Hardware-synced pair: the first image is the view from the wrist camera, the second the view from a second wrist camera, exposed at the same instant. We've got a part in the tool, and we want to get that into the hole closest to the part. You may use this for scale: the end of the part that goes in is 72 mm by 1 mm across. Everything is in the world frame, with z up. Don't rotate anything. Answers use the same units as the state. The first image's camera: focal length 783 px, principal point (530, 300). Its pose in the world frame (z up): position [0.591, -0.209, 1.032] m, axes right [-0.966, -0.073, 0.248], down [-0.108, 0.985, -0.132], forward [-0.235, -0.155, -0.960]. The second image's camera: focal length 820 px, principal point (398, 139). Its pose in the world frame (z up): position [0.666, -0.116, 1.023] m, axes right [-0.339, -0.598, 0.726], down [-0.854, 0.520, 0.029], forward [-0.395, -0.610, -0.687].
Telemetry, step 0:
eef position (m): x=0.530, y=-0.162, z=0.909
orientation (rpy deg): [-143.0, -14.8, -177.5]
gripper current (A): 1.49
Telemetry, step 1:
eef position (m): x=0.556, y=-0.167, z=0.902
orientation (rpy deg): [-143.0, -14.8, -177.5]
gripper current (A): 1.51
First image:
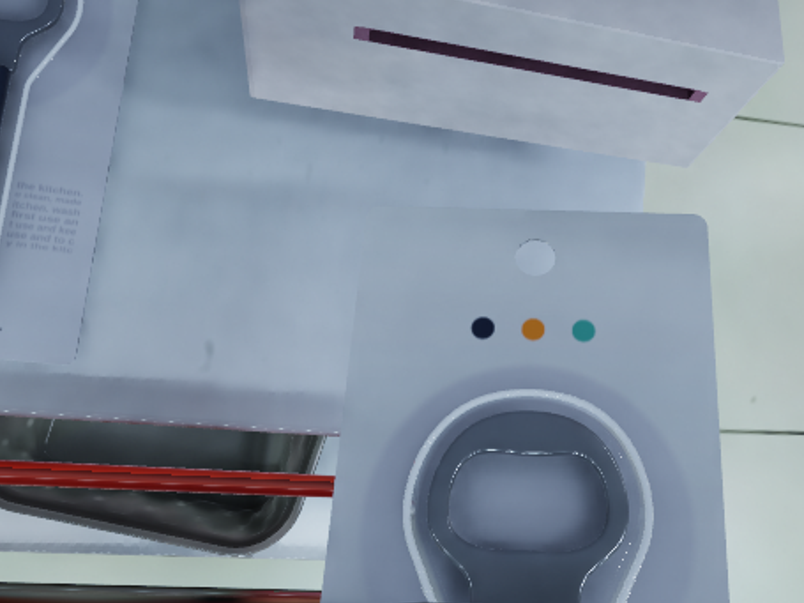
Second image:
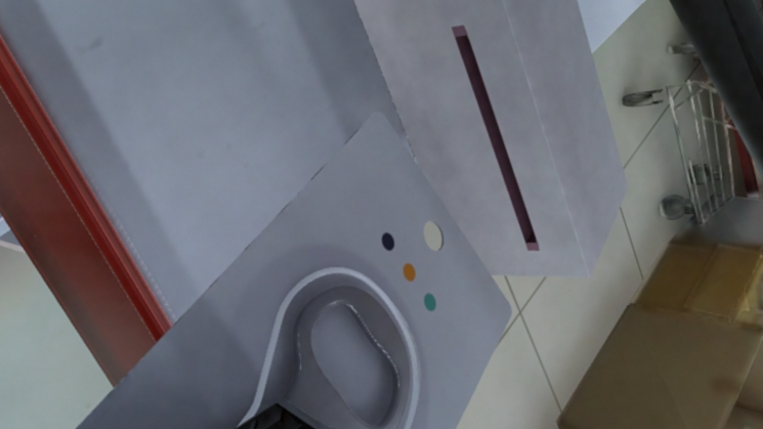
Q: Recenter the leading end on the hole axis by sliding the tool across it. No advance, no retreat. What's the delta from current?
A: x=0.001, y=0.000, z=0.002

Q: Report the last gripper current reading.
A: 1.51 A

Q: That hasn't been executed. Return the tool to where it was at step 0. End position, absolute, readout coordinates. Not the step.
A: x=0.530, y=-0.162, z=0.909

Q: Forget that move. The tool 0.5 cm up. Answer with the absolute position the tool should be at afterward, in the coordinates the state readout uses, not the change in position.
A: x=0.556, y=-0.167, z=0.907
